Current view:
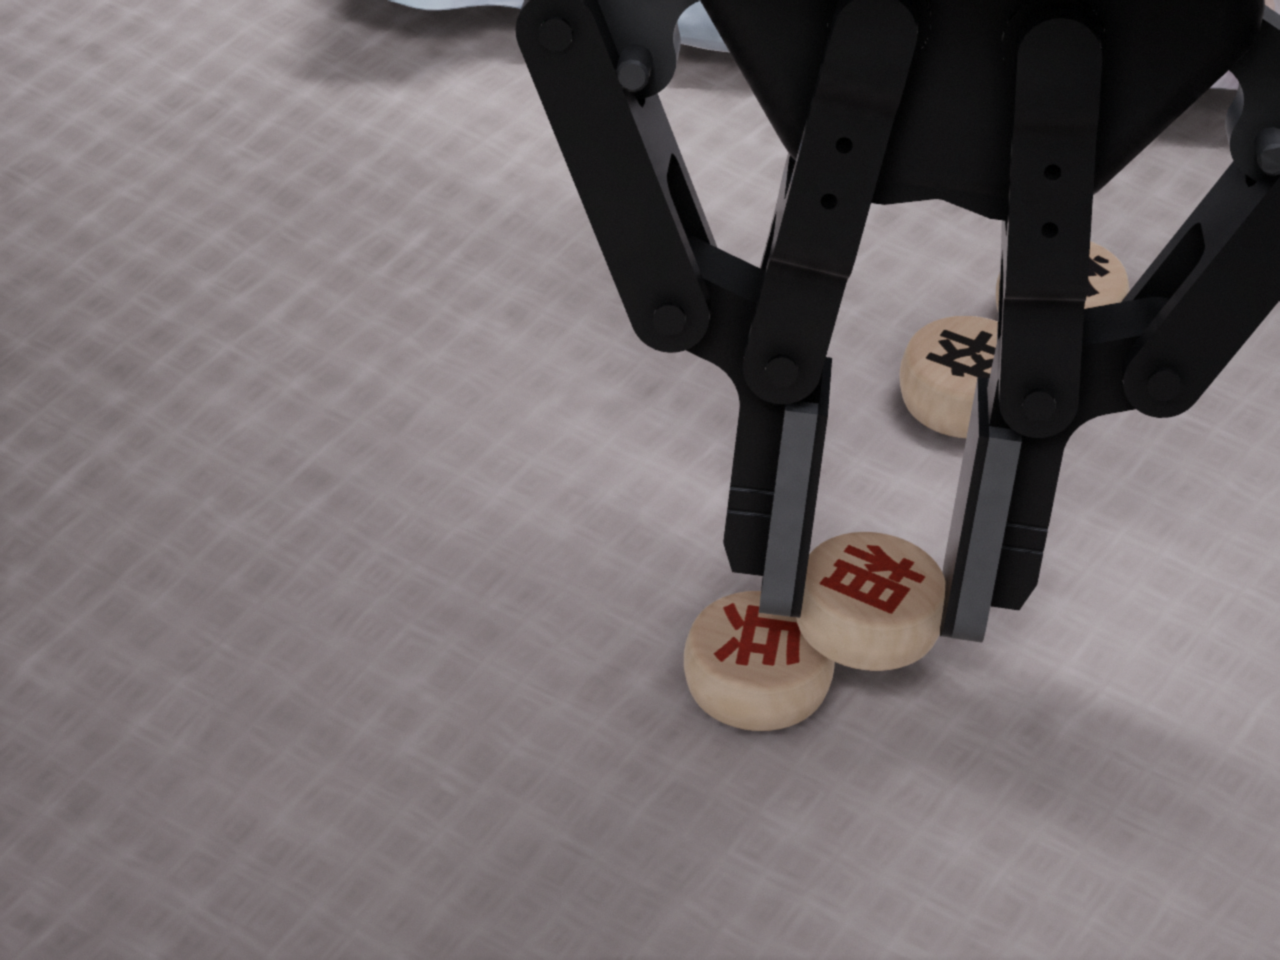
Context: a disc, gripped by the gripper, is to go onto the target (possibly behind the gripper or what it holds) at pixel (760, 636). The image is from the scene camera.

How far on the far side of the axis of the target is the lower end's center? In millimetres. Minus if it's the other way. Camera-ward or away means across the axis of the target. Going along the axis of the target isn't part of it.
2.1
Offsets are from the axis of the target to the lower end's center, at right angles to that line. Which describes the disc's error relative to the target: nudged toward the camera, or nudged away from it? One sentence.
It's nudged away from the camera.
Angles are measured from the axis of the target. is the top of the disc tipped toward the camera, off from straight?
no
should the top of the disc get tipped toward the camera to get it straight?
yes
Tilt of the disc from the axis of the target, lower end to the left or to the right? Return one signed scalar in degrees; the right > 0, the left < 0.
-3
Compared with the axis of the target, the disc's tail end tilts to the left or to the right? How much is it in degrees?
right, 3°
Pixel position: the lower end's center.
(866,625)
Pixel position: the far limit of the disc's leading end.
(869,578)
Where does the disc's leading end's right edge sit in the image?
(938,634)
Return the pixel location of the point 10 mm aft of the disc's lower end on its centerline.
(874,579)
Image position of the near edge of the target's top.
(755,688)
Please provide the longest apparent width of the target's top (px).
142 px
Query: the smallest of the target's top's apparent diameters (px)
100 px
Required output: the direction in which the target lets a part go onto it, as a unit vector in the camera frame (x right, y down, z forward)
[-0.03, 0.74, 0.67]
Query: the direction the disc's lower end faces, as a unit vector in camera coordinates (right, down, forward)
[-0.08, 0.77, 0.64]
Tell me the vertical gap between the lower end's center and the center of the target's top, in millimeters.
2.7 mm
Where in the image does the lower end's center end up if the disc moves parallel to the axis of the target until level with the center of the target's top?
(865,637)
